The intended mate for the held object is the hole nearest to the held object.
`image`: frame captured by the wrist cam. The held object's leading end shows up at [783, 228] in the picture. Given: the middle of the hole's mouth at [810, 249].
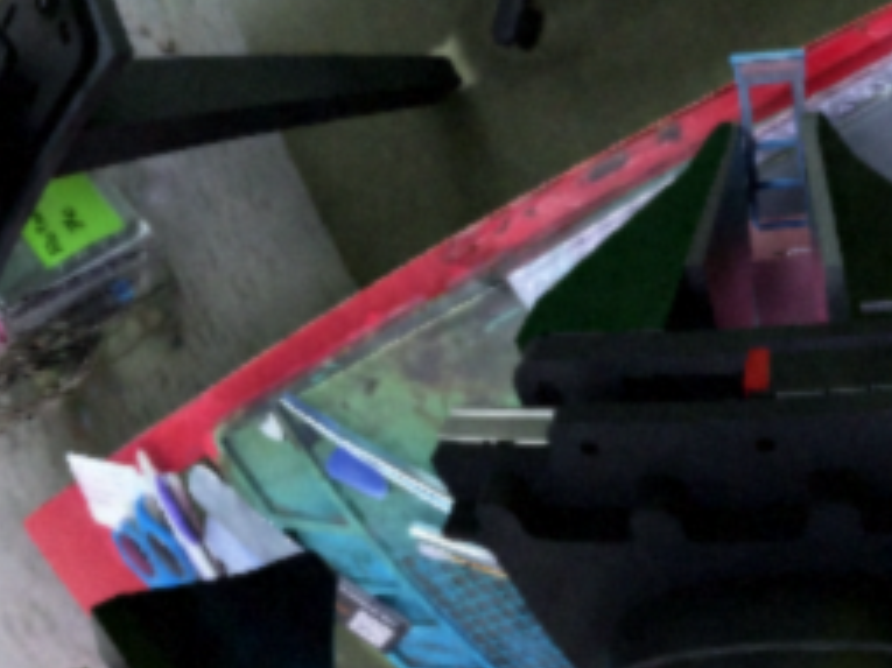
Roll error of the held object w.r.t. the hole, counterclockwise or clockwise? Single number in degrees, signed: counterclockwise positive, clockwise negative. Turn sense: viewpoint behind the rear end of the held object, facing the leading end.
-6

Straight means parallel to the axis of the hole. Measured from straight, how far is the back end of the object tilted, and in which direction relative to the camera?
9°, toward the camera

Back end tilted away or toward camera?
toward

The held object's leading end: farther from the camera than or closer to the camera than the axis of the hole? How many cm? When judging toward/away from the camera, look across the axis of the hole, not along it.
Can't tell exactly from this view: somewhere between 0.30 cm closer and 1.00 cm farther. I'd look again from closer, or from another side.

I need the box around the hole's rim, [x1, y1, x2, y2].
[777, 244, 843, 254]

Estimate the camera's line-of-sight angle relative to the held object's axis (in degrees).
67 deg

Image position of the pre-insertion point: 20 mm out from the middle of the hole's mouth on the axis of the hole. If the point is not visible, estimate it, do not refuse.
[803, 166]

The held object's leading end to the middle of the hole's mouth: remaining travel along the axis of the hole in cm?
0.50 cm

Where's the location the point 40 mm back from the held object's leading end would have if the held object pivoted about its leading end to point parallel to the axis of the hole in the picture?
[768, 60]

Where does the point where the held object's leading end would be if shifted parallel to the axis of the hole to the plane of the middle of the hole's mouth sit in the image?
[785, 248]
